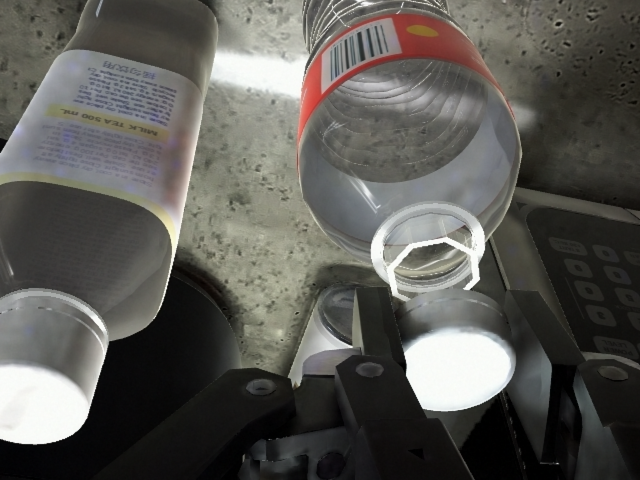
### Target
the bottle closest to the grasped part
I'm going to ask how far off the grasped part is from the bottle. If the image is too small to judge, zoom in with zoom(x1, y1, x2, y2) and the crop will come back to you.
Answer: zoom(350, 200, 560, 410)
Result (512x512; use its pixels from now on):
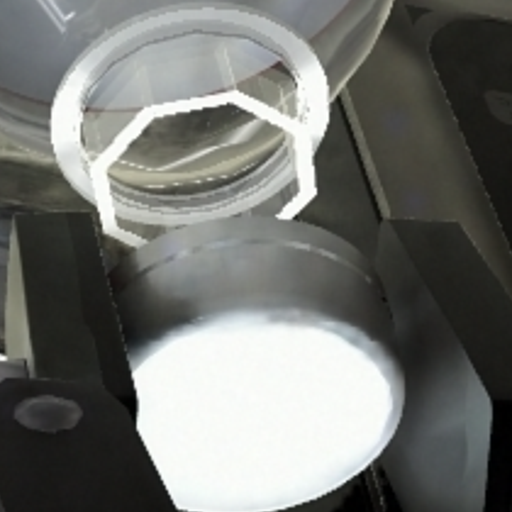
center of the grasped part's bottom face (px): (231, 326)
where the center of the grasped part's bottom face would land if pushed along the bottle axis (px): (201, 199)
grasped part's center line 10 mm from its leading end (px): (248, 408)
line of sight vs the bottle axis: 42 degrees
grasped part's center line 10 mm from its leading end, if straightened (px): (251, 408)
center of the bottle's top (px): (205, 182)
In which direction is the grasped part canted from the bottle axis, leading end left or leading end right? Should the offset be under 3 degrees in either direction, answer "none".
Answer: none
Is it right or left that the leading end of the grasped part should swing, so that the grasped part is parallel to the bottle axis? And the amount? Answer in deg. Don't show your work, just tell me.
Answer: left, 1 degree
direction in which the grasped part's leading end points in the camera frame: [-0.01, -0.61, 0.79]
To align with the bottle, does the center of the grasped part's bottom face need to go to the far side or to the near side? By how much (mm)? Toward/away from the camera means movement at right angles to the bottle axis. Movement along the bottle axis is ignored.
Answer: near side, 2.1 mm
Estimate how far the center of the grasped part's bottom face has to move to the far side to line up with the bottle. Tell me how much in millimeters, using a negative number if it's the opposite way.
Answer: -2.1
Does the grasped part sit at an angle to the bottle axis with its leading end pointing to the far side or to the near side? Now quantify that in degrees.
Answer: far side, 1 degree
